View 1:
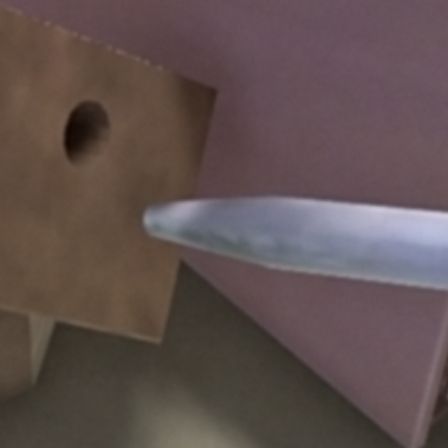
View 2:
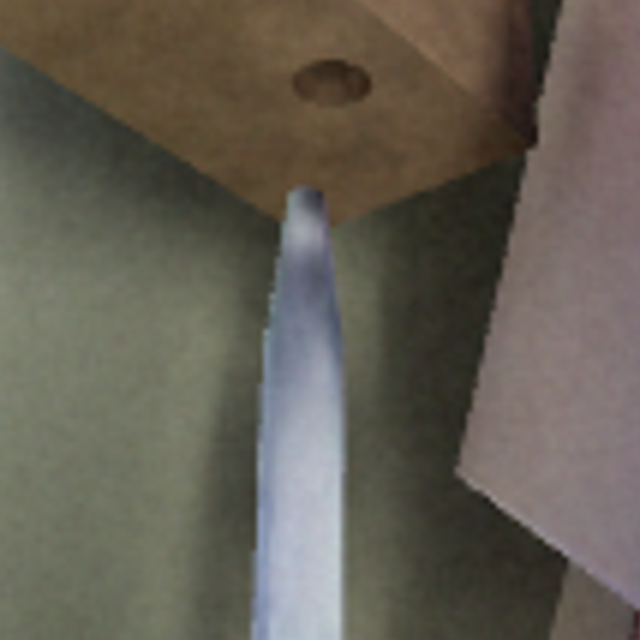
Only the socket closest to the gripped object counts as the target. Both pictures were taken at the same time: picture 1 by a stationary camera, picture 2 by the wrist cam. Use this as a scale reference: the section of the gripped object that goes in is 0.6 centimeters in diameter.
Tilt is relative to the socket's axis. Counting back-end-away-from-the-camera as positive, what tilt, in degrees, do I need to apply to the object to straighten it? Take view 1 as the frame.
4 degrees

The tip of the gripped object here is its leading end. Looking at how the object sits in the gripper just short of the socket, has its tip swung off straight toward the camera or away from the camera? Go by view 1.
Its tip has swung 4° away from the camera.

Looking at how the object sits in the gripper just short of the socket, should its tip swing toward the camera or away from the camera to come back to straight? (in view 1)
Its tip should swing 4° toward the camera.

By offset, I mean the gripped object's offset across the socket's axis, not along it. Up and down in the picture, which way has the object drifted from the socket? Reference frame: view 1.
Down

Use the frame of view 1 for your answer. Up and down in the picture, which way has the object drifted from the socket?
Down

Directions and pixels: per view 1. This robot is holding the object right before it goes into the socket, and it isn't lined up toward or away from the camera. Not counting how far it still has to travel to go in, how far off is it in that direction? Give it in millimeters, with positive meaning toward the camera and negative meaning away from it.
-4.3 mm

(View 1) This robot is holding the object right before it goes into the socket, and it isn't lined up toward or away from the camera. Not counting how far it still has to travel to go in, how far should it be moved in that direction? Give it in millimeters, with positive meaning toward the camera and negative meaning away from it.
+4.3 mm

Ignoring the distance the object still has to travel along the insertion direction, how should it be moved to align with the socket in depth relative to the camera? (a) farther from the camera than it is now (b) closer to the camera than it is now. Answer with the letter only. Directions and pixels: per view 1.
b

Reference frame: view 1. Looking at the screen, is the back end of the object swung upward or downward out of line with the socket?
upward
